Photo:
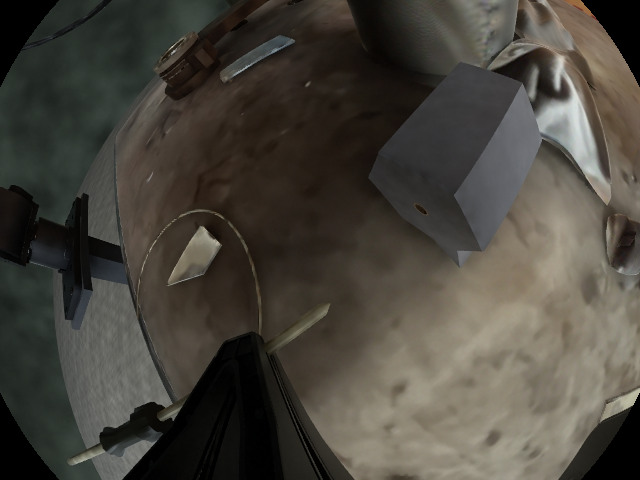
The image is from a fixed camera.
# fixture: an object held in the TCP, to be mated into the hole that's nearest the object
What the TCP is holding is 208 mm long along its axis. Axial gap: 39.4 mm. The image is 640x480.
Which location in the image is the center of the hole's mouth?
[420, 209]
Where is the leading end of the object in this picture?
[330, 302]
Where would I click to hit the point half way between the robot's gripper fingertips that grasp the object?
[248, 347]
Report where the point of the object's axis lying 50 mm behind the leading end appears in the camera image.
[208, 388]
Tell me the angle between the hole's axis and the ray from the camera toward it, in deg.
71 deg
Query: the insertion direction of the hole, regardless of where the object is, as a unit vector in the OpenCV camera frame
[0.65, -0.76, -0.03]
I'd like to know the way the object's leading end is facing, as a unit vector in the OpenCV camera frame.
[0.79, -0.60, 0.12]
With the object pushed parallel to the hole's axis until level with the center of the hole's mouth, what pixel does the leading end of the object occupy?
[416, 201]
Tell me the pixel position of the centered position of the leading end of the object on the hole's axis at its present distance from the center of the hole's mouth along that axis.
[338, 307]
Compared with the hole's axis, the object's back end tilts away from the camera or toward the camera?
toward
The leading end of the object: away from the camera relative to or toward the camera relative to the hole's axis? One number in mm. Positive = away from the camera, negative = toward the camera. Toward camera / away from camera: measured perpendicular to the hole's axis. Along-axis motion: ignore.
-3.1
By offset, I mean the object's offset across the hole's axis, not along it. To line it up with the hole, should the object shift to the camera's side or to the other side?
the other side
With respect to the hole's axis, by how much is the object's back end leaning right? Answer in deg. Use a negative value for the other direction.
-10
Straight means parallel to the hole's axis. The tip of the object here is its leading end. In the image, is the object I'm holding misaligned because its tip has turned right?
Yes
